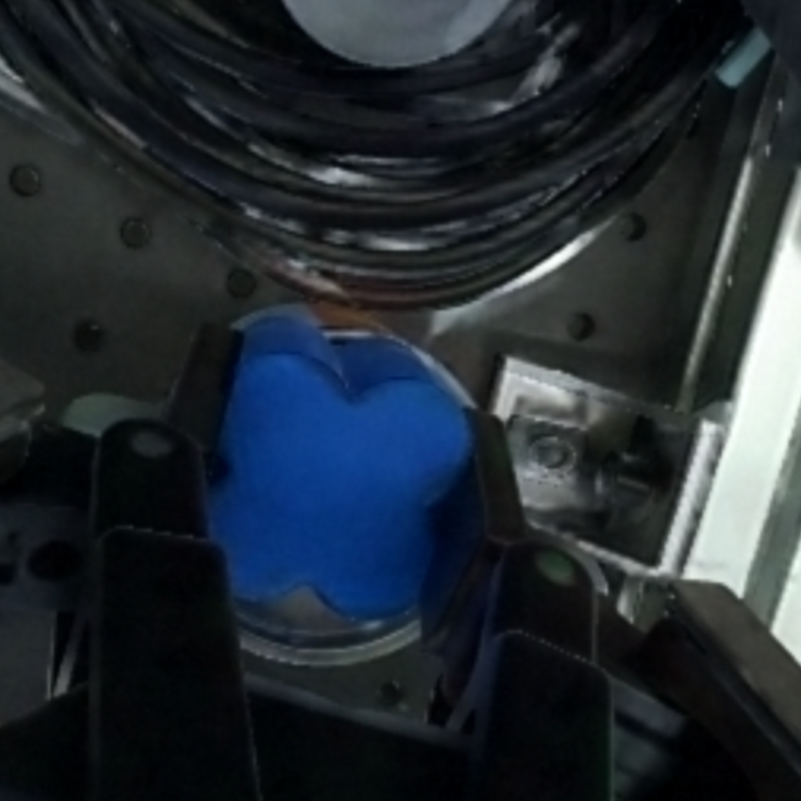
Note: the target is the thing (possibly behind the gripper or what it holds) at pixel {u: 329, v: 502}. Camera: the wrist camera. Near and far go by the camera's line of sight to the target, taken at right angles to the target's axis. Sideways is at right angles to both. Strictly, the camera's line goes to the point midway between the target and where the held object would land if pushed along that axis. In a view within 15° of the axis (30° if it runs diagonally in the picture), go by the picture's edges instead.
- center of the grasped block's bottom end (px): (316, 427)
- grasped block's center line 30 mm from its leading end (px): (325, 472)
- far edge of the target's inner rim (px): (384, 636)
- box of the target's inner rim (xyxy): [172, 347, 482, 647]
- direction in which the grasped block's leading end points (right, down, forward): [-0.06, -0.26, 0.96]
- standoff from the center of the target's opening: 2 mm
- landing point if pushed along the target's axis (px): (315, 424)
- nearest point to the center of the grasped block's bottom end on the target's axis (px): (331, 506)
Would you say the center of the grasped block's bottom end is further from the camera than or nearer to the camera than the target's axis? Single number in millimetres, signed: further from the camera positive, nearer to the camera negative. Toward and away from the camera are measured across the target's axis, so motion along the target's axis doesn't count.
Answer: -15
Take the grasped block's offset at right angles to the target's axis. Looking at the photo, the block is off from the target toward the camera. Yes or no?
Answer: Yes
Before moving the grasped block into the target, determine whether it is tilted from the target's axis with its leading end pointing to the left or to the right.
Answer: right
